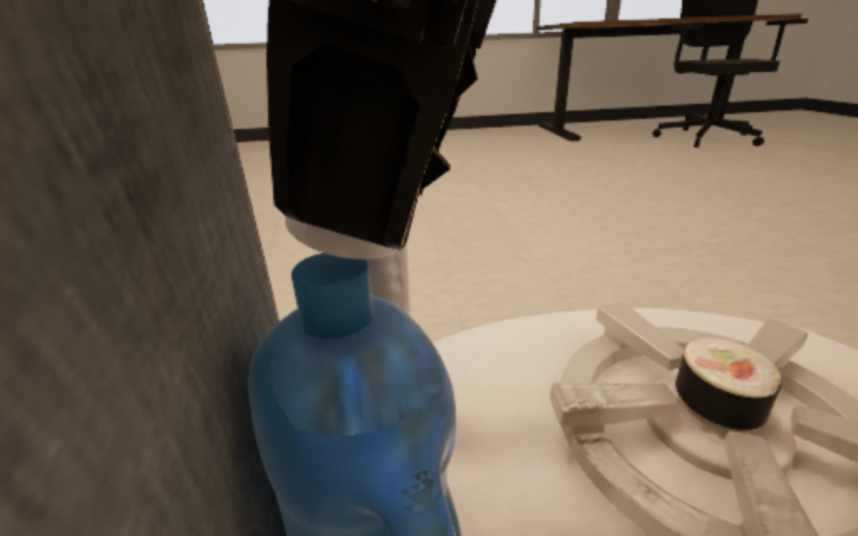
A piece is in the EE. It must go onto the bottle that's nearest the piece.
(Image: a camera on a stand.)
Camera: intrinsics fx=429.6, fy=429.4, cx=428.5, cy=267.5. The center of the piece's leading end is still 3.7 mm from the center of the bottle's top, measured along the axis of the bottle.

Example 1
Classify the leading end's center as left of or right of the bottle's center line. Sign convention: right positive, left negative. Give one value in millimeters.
4.3

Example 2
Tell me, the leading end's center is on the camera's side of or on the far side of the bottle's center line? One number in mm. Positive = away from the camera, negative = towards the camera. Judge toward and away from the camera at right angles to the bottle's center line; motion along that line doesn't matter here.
9.0

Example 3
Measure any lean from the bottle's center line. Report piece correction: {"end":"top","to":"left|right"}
{"end":"top","to":"left"}

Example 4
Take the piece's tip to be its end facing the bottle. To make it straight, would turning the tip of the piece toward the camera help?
Yes

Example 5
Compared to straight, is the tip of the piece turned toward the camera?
No
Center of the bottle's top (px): x=329, y=266
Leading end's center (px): x=345, y=230
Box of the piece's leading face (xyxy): [284, 206, 402, 260]
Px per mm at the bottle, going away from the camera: 2.2
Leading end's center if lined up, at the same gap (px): x=327, y=250
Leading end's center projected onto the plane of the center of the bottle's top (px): x=347, y=246
